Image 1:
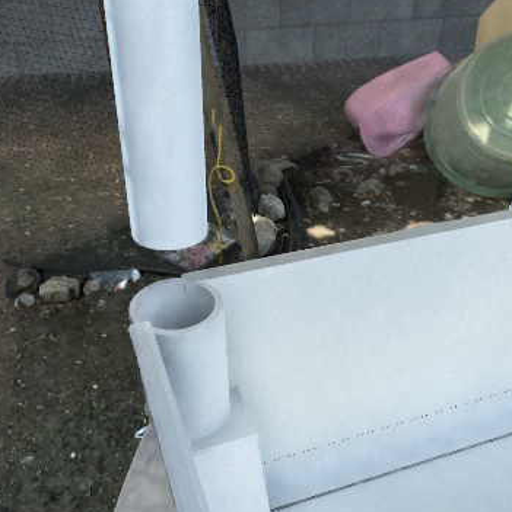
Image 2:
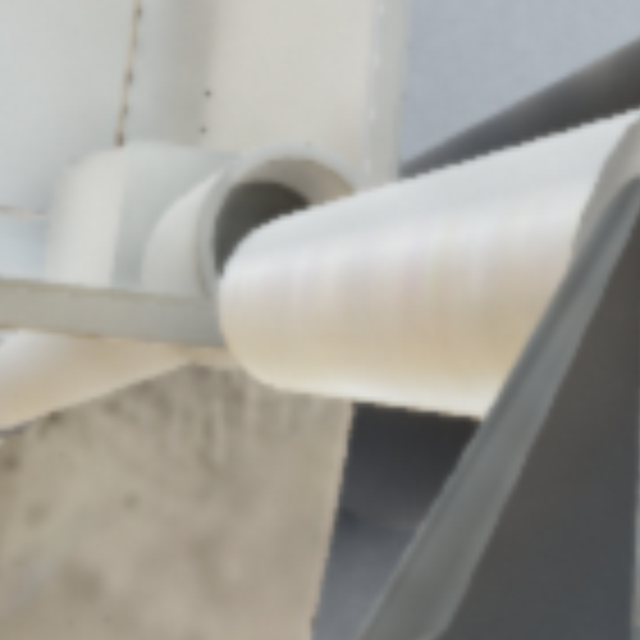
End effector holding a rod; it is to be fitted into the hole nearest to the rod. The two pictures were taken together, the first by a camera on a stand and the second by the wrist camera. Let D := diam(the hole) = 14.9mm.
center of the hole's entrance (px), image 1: [176, 304]
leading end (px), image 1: [170, 233]
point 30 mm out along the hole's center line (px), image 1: [157, 159]
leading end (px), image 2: [298, 301]
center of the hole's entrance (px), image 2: [291, 242]
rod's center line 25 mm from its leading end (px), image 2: [353, 297]
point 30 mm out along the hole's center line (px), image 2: [373, 201]
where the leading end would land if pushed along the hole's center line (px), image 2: [268, 313]
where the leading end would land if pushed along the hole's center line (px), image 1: [176, 284]

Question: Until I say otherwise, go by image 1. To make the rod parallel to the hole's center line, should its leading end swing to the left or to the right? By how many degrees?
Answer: right, 2 degrees

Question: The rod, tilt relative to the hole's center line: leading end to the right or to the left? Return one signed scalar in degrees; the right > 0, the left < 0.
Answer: -2

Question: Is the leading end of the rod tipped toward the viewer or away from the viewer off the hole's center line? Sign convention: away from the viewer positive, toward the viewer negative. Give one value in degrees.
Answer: -5

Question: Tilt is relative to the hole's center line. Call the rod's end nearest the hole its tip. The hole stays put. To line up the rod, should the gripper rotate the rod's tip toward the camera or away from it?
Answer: Rotate the tip 5° away from the camera.

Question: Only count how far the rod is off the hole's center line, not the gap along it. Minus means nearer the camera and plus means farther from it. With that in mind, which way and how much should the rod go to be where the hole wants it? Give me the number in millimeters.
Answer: -6.5 mm

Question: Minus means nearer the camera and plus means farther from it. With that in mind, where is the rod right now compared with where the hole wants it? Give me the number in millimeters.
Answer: +6.5 mm

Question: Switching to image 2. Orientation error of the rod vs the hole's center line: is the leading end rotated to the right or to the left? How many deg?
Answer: right, 3 degrees

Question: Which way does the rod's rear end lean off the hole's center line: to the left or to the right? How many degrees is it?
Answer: left, 3 degrees
